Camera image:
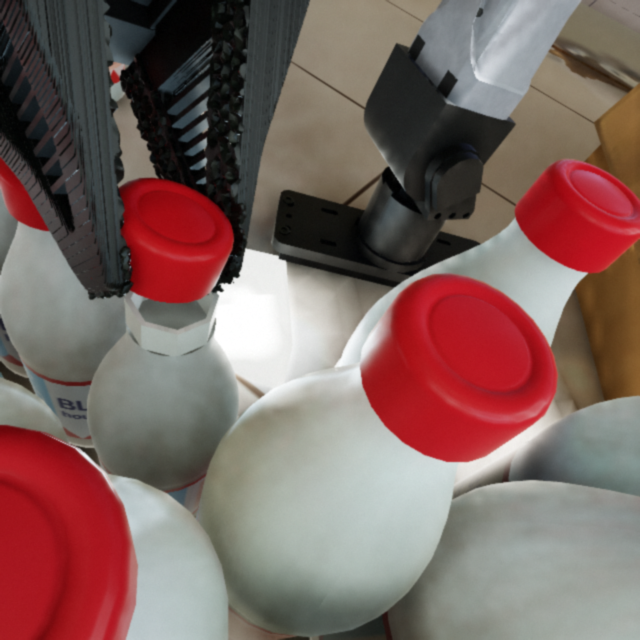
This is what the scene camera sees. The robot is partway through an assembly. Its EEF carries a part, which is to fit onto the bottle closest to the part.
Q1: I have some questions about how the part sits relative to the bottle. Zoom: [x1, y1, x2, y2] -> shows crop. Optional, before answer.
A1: [50, 160, 260, 370]
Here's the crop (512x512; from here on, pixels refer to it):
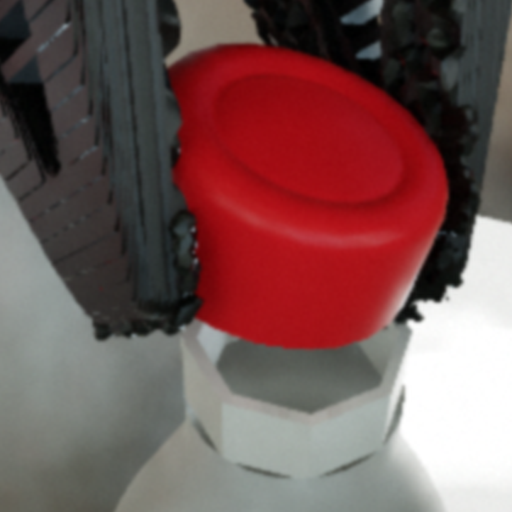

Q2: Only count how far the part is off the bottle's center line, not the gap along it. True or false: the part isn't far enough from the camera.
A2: False

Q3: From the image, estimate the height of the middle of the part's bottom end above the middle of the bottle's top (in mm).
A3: 10.8 mm

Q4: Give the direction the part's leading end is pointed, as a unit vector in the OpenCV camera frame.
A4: [-0.49, 0.63, 0.61]

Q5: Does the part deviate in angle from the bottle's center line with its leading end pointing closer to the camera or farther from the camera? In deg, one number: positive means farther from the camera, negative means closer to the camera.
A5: -5

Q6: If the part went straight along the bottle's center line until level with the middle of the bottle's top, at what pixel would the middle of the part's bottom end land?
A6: [269, 307]

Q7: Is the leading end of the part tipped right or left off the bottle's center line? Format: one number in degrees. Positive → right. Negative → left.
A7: -14

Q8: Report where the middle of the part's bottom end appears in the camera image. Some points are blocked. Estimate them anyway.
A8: [271, 241]

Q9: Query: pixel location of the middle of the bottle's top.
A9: [301, 334]

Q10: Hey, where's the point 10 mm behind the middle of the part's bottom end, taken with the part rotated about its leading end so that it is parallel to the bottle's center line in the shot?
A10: [273, 170]

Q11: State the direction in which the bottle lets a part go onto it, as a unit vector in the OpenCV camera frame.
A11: [-0.29, 0.58, 0.76]
